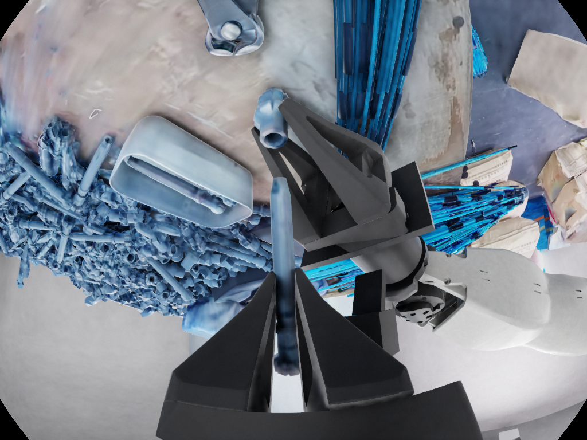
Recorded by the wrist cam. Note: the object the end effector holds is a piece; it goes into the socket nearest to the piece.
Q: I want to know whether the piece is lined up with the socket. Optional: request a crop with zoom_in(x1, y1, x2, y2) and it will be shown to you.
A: zoom_in(170, 80, 360, 270)
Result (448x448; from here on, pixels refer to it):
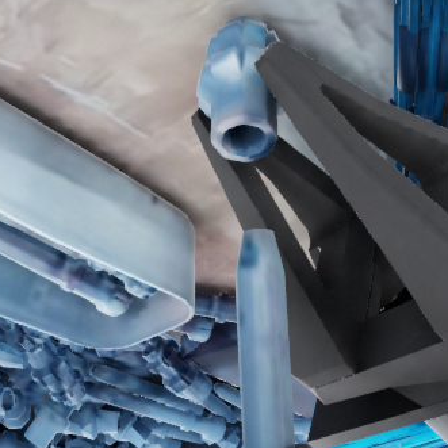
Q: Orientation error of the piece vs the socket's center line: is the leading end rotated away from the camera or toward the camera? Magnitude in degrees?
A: Toward, 20°
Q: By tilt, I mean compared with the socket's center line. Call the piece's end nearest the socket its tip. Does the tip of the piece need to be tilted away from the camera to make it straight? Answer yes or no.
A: yes
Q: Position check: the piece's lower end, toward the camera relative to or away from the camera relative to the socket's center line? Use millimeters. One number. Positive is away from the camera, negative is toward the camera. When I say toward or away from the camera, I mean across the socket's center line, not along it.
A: 6.0
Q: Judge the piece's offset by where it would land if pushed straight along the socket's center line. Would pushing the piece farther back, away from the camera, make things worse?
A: Yes
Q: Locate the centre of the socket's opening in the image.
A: (244, 140)
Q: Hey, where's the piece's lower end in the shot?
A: (257, 233)
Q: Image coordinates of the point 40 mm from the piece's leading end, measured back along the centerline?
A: (268, 423)
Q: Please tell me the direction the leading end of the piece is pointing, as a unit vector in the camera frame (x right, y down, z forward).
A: [-0.06, -0.99, 0.09]
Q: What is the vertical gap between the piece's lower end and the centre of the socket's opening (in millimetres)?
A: 21.7 mm
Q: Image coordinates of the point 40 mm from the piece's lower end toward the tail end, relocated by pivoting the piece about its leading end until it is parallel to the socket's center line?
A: (266, 416)
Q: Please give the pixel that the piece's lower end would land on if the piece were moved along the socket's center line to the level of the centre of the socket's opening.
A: (254, 158)
